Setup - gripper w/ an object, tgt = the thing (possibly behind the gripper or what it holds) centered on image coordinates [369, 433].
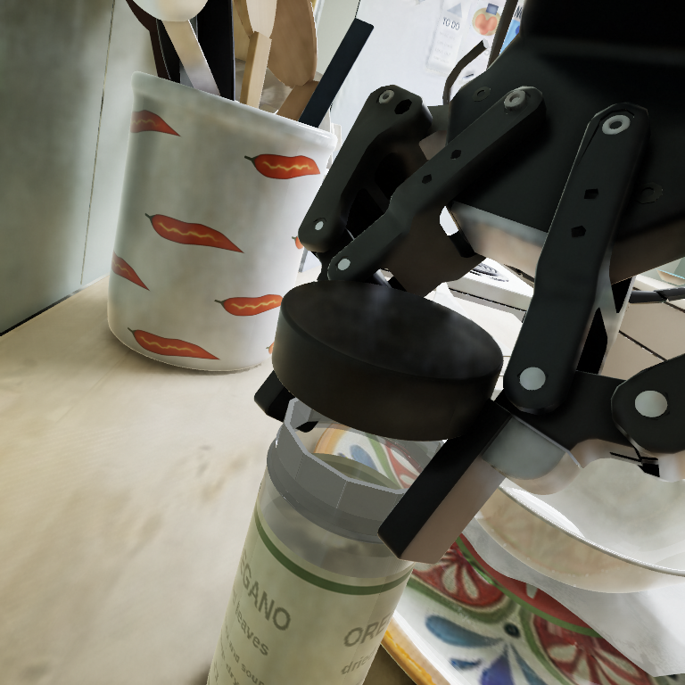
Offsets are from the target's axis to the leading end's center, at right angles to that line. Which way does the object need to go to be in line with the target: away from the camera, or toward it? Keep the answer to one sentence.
It needs to go away from the camera.
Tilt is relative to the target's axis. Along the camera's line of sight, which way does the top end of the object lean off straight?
Toward the camera
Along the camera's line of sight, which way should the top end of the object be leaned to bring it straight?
Away from the camera
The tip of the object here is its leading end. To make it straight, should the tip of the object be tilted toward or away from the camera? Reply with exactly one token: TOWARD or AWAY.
TOWARD
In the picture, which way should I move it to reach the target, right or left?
right
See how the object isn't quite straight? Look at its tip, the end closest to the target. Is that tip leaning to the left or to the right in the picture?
Right
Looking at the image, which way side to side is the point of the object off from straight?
Right
